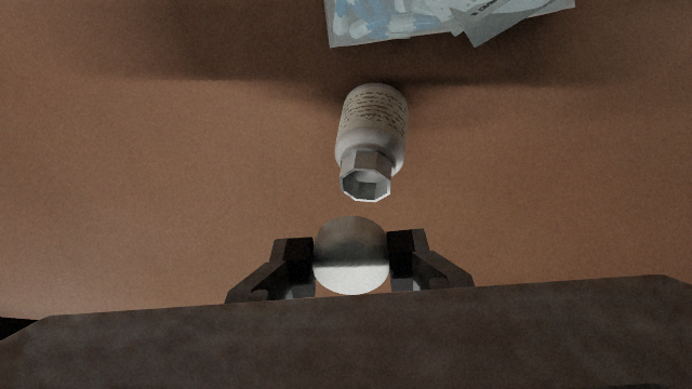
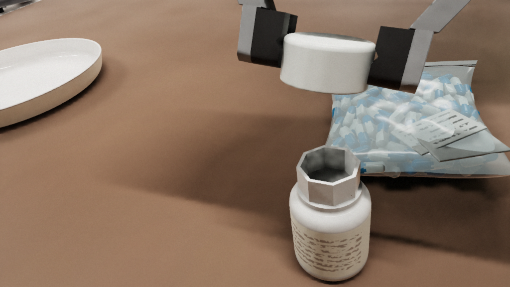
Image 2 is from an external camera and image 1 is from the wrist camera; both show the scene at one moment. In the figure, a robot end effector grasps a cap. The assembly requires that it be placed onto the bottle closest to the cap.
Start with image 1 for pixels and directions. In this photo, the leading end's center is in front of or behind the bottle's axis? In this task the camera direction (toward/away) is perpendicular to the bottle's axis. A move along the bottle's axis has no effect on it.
in front
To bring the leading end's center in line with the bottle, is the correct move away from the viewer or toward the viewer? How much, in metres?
away, 0.0028 m
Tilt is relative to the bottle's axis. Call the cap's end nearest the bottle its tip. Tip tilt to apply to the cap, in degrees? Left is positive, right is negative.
-5°
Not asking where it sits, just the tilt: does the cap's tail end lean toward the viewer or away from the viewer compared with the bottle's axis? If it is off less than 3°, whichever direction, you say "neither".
toward
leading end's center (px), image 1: (351, 244)
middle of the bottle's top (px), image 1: (364, 185)
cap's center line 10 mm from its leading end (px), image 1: (350, 261)
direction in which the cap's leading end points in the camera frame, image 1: [0.03, -0.59, 0.81]
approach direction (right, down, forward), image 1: [0.13, -0.78, 0.62]
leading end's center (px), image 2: (323, 82)
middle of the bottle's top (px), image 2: (328, 163)
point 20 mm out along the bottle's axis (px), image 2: (326, 120)
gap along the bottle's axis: 0.0331 m
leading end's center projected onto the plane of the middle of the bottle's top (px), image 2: (326, 158)
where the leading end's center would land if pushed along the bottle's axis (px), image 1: (361, 181)
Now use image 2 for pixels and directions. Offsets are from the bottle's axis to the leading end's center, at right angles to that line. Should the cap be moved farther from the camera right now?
No
